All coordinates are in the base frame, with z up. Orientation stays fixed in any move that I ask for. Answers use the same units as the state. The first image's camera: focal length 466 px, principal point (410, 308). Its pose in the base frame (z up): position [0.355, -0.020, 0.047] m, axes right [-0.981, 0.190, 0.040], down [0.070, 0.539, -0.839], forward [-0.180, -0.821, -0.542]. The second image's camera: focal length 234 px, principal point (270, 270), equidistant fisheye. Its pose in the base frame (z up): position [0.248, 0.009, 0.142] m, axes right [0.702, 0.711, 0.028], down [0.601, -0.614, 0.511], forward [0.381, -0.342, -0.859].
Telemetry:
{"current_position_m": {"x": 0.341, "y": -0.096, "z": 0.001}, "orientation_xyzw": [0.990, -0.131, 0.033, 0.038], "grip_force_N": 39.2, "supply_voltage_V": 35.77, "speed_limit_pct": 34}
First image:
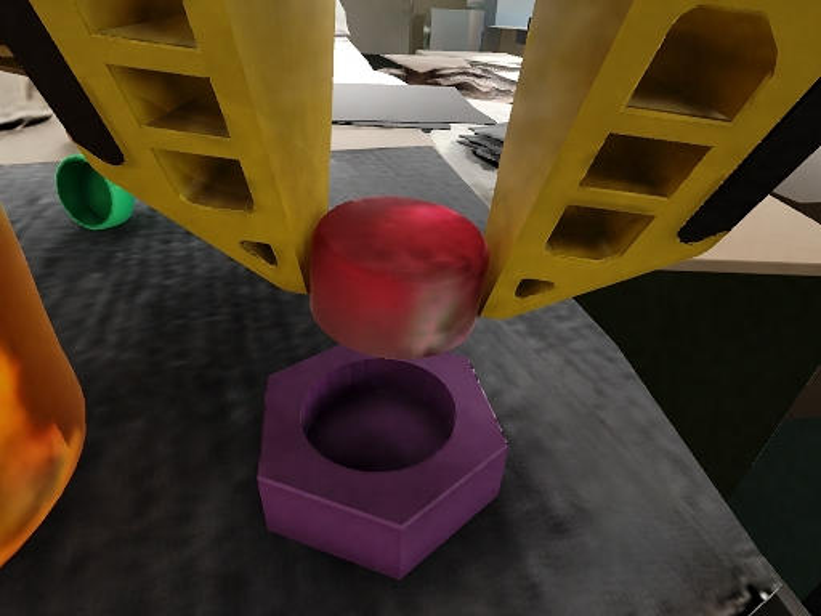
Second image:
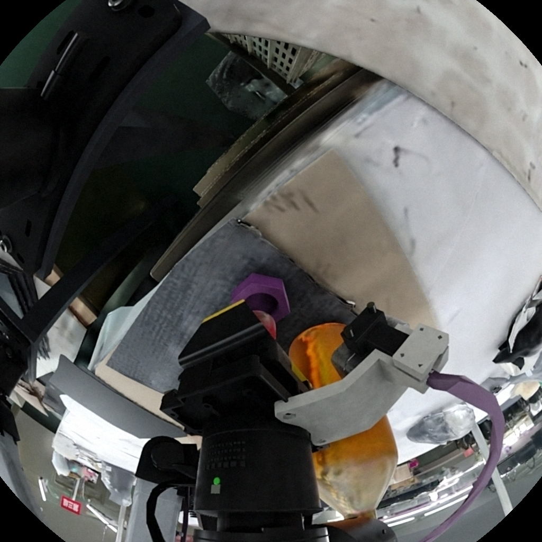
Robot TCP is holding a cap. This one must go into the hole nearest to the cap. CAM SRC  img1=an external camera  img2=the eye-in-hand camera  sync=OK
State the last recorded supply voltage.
35.77 V

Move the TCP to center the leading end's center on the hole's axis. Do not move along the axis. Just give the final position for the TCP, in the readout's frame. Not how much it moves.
{"x": 0.344, "y": -0.094, "z": 0.001}

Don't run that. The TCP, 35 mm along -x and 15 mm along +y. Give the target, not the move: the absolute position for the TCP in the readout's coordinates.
{"x": 0.306, "y": -0.081, "z": 0.001}
